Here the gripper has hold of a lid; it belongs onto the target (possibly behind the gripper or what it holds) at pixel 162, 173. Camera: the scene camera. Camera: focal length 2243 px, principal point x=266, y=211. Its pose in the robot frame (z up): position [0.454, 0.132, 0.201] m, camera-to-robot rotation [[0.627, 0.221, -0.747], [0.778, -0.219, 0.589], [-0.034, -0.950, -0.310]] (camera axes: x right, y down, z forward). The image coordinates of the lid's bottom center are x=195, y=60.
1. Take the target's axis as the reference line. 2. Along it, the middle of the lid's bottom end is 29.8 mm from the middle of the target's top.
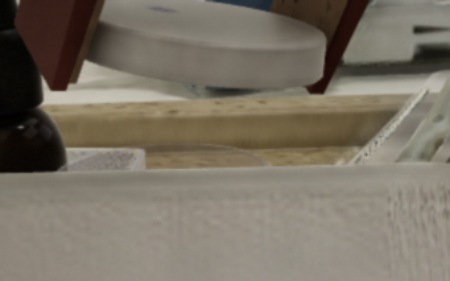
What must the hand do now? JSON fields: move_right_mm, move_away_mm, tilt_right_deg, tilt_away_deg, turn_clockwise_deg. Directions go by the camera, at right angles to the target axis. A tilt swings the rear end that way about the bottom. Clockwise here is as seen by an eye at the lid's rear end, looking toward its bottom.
{"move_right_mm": -8.3, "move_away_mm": 16.6, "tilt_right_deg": -9, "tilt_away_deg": -3, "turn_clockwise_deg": 0}
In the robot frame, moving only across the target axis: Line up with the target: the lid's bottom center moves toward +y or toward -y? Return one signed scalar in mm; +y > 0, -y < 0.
3.0
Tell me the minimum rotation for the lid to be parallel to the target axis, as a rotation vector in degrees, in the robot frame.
[10, -3, 0]
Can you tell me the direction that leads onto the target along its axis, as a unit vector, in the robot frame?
[0.00, 0.00, -1.00]
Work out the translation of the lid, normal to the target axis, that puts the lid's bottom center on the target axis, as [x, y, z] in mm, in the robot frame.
[-18.3, 3.0, 0.0]
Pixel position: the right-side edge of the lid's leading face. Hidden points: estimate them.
x=322, y=75
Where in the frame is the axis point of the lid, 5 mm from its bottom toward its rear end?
x=198, y=37
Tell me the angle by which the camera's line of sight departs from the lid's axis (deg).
80 degrees
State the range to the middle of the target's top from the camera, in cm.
49.9 cm
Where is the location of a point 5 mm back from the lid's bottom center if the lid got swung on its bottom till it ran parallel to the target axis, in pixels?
x=194, y=37
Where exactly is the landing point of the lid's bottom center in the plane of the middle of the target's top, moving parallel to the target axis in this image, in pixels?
x=201, y=194
